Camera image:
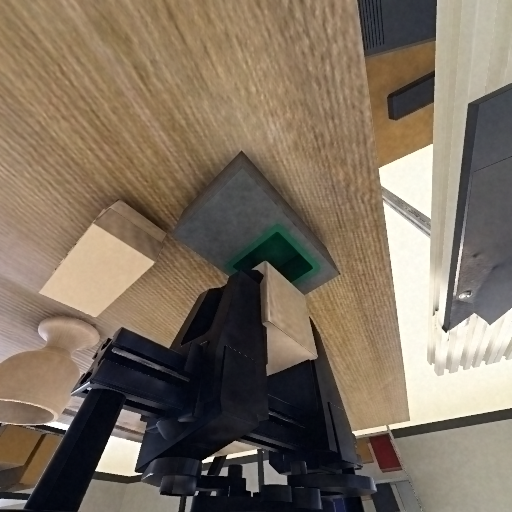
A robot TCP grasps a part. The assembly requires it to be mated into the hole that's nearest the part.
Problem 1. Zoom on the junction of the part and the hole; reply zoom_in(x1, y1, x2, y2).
zoom_in(190, 170, 400, 380)
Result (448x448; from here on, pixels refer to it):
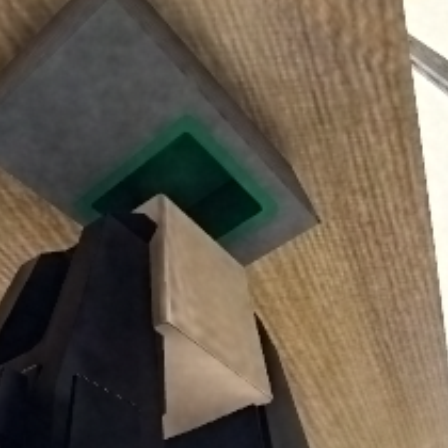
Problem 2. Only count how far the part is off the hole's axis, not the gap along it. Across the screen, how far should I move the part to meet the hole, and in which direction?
7.3 mm to the right
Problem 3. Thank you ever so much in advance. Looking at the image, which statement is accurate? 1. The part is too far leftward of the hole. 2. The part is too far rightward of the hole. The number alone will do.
1
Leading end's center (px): (154, 263)
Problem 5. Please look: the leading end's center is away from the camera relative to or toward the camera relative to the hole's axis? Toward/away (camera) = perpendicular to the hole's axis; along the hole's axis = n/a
Away
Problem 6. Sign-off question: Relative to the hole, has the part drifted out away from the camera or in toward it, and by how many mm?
Out away from the camera, 2.7 mm
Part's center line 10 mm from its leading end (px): (154, 299)
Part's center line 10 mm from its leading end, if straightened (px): (157, 299)
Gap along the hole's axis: 0.0148 m
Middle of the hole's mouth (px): (178, 207)
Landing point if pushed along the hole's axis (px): (150, 219)
